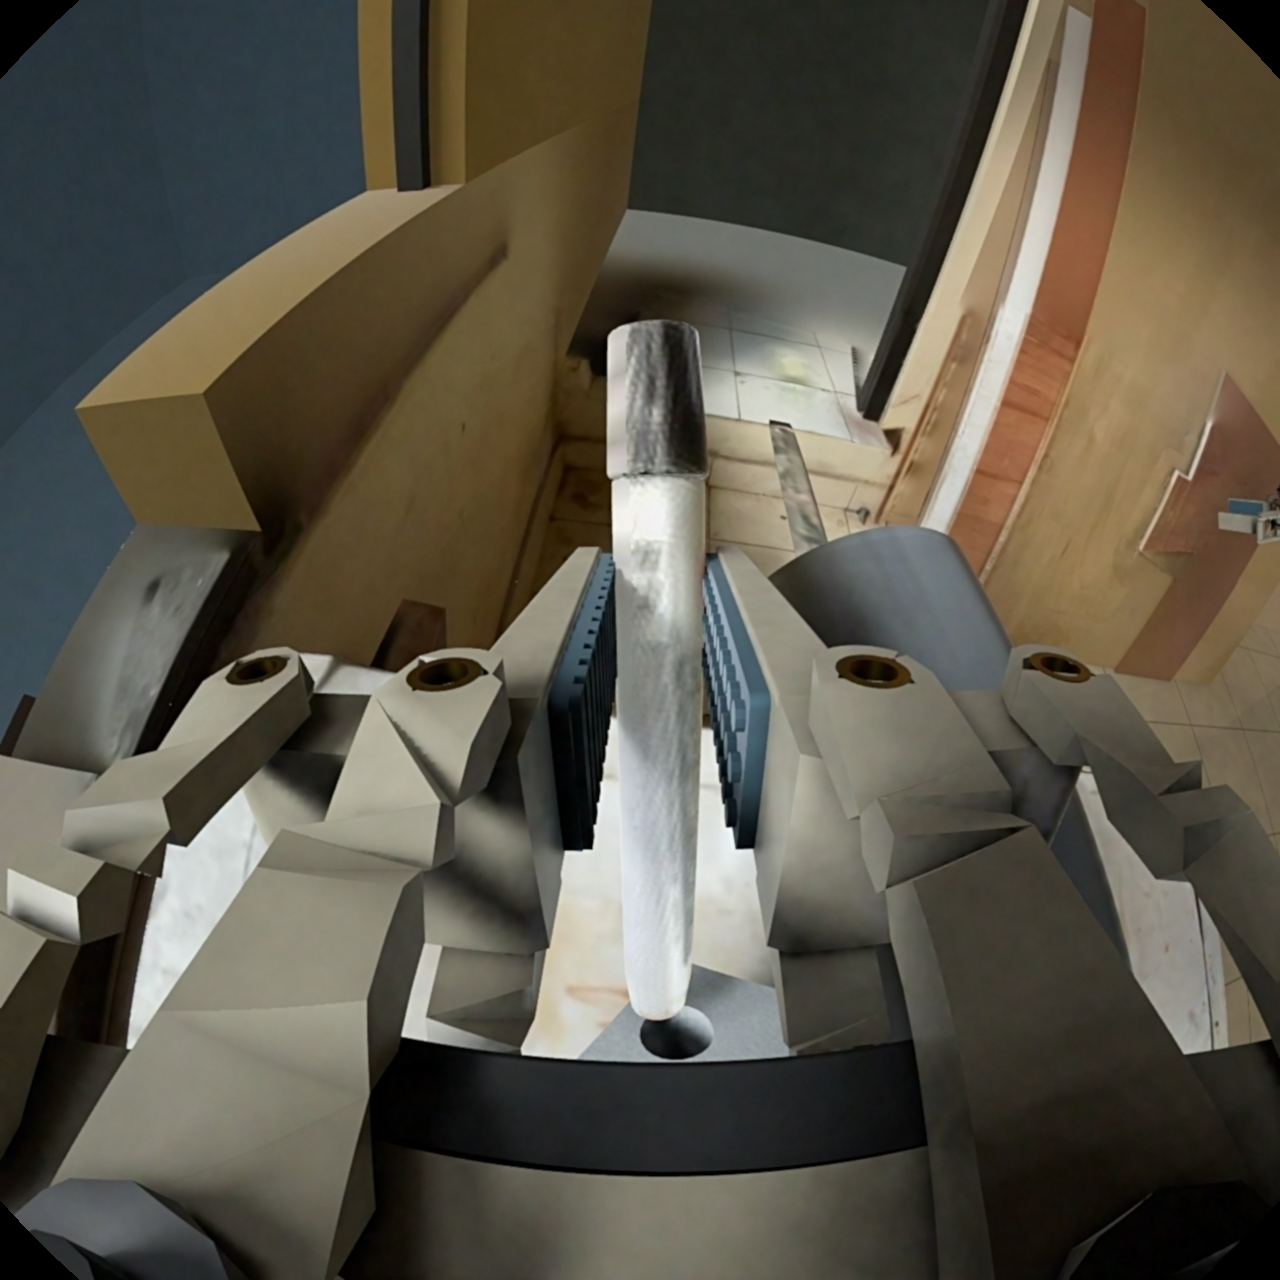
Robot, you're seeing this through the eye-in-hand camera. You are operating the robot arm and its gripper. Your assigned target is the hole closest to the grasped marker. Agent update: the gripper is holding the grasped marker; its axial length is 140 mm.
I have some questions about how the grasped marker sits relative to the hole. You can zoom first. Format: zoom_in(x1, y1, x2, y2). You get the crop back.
zoom_in(480, 850, 790, 1160)
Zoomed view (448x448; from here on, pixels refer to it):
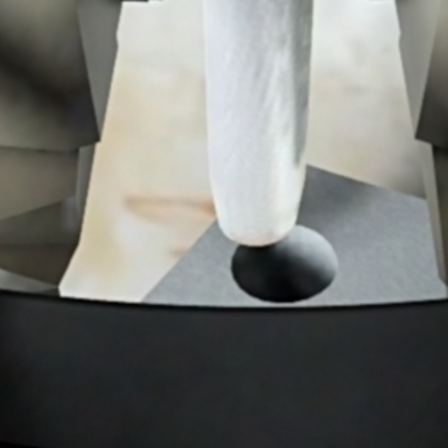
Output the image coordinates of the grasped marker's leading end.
(255, 220)
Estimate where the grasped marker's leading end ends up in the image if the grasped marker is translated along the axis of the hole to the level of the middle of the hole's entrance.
(256, 249)
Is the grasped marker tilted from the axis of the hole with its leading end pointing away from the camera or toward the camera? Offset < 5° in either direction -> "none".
none
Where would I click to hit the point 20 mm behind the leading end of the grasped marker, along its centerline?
(256, 134)
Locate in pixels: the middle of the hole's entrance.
(283, 262)
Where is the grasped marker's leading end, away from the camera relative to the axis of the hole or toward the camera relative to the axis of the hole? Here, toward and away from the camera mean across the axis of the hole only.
away
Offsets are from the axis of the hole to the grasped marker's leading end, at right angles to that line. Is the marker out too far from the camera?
Yes
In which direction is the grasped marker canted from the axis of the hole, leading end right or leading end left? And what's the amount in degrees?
1° left
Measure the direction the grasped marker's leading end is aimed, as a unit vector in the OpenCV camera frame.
[0.01, 0.98, 0.21]
